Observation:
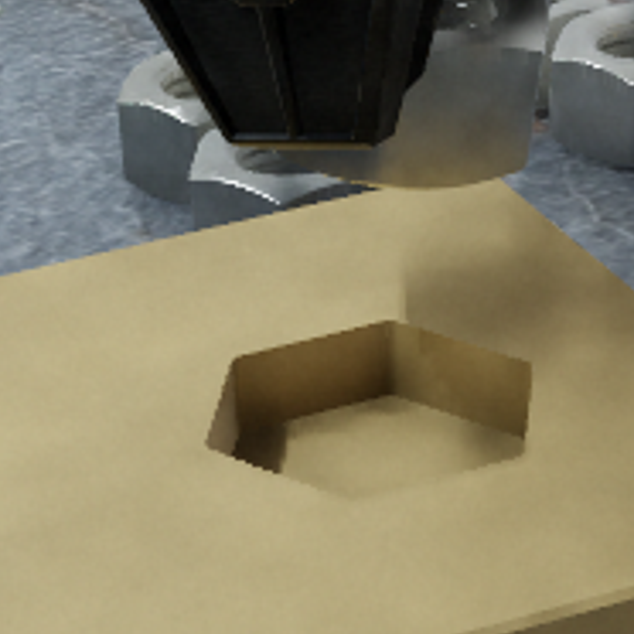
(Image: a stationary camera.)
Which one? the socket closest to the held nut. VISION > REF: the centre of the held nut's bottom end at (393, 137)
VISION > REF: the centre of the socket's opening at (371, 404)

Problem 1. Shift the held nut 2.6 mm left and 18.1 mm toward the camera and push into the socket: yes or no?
No. Tilt the held nut's rear end 8 degrees left, pivoting on its bottom. Then make that move, and guide it straight in.
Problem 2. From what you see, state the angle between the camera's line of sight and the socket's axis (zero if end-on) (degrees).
60 degrees
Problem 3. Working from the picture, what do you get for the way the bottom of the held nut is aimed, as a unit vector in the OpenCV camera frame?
[-0.05, 0.83, 0.55]
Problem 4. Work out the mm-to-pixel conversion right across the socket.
11.8
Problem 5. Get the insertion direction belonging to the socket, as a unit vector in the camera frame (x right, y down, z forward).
[0.09, 0.83, 0.56]
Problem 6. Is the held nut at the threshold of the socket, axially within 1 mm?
no
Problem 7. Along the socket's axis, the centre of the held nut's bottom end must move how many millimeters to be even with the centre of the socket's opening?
16.3 mm
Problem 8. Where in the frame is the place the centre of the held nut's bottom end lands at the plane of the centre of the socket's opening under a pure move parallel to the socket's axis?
(398, 304)
